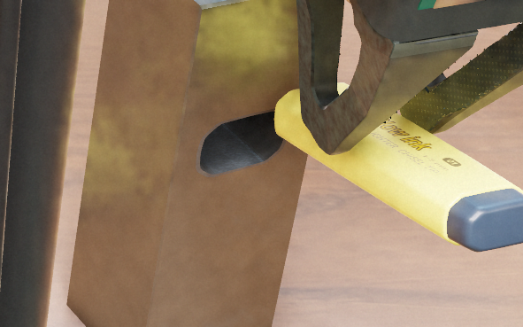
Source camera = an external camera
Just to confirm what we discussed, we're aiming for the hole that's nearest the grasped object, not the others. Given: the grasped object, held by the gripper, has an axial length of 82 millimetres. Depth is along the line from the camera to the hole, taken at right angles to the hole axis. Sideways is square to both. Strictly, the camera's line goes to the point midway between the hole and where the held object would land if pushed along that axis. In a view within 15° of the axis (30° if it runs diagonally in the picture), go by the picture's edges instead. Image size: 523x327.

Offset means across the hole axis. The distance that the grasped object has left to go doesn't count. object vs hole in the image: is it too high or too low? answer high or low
high
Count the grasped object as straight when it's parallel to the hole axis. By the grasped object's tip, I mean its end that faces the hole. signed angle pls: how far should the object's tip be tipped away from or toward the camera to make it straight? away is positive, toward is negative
-15°
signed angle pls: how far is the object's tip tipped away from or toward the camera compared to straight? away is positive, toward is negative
+15°
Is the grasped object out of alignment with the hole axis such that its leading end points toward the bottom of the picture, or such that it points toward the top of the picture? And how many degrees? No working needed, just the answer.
Down, 5 deg
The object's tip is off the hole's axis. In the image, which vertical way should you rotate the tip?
Up
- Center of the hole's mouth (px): (243,142)
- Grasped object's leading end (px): (315,111)
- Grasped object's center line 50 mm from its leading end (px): (424,178)
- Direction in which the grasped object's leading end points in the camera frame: [-0.49, -0.35, 0.80]
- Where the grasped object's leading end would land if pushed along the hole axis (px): (289,88)
